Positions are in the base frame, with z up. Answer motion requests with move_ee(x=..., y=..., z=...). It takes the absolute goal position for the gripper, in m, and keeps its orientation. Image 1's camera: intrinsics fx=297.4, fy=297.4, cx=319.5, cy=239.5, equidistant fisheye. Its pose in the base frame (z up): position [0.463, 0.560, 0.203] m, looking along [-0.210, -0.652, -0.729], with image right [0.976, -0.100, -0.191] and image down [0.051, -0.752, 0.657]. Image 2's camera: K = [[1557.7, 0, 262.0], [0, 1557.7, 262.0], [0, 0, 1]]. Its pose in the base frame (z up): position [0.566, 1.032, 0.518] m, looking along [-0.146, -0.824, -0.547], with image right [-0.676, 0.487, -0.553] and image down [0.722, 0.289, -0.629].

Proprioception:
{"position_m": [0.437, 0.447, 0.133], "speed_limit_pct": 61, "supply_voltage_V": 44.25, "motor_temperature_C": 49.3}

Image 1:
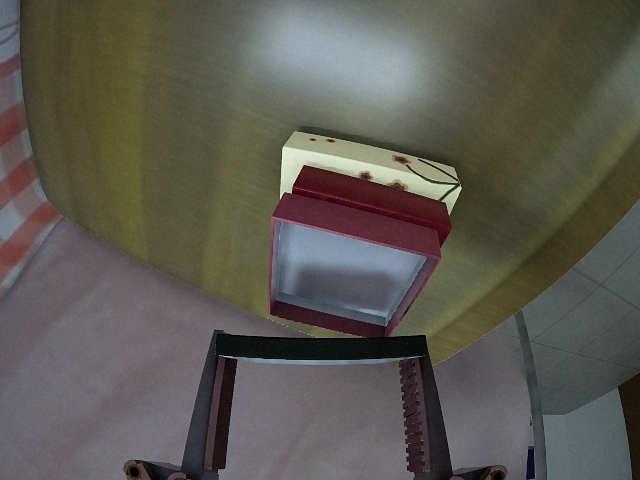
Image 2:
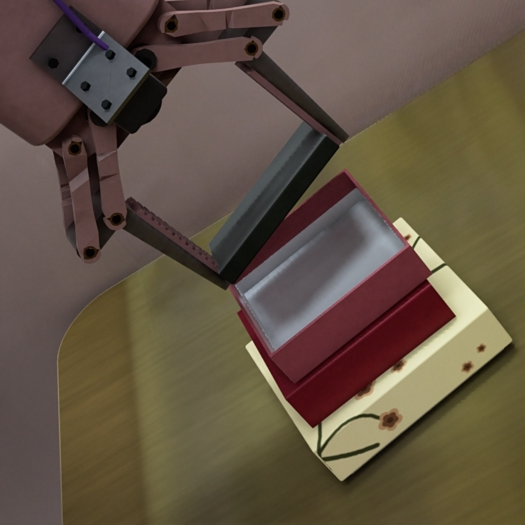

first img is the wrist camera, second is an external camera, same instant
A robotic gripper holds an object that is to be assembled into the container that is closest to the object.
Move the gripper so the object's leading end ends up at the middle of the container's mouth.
move_ee(x=0.442, y=0.447, z=0.098)
